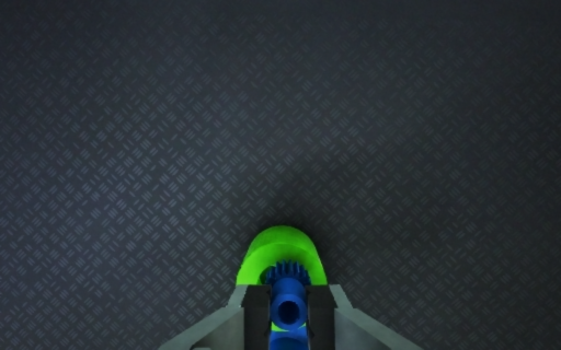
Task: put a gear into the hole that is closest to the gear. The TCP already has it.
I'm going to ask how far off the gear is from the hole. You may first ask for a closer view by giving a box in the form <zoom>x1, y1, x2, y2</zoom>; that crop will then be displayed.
<zoom>220, 200, 360, 340</zoom>
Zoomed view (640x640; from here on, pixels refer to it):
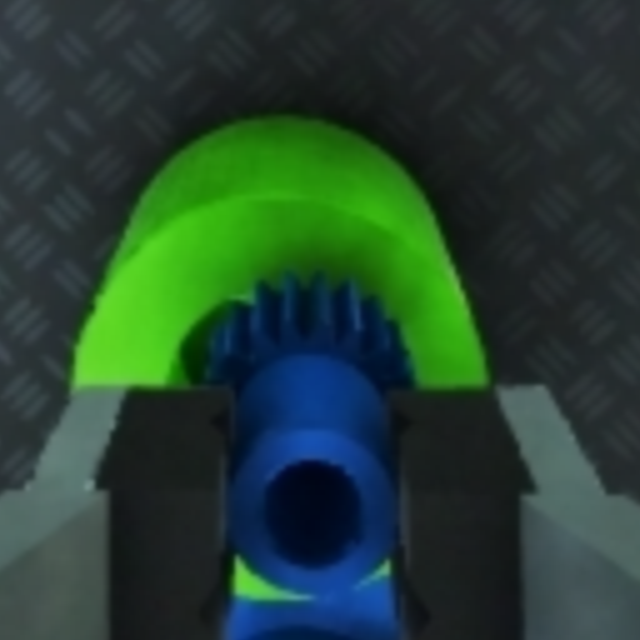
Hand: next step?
Move the gear 3.3 mm left and 7.8 mm farther from the camera. Then push it straight in.
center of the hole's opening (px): [279, 401]
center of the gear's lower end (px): [308, 369]
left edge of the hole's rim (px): [164, 398]
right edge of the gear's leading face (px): [411, 371]
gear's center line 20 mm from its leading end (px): [312, 510]
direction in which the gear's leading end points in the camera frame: [0.02, -0.03, 1.00]
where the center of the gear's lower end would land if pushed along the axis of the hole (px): [307, 335]
